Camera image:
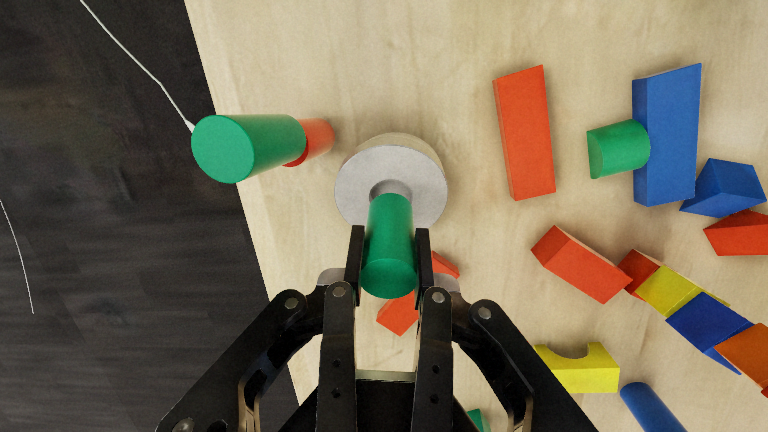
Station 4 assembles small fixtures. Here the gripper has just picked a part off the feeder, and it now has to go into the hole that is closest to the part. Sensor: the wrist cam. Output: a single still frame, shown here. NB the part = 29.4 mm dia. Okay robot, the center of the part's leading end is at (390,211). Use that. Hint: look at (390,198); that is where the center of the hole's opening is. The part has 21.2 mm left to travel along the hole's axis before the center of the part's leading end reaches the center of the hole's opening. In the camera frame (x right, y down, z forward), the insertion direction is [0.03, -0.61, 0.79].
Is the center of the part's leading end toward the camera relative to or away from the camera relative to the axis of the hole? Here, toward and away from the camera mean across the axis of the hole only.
toward
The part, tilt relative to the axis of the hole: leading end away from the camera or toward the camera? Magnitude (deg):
away, 2°
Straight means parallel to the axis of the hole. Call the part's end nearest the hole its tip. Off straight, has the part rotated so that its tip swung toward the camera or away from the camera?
Away from the camera
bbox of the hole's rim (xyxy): [368, 179, 412, 215]
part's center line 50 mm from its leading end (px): (388,266)
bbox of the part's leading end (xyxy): [368, 192, 412, 228]
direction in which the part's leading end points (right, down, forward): [0.04, -0.58, 0.81]
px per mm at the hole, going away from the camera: 1.1
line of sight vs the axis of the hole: 34°
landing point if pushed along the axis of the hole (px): (390,193)
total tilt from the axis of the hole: 2°
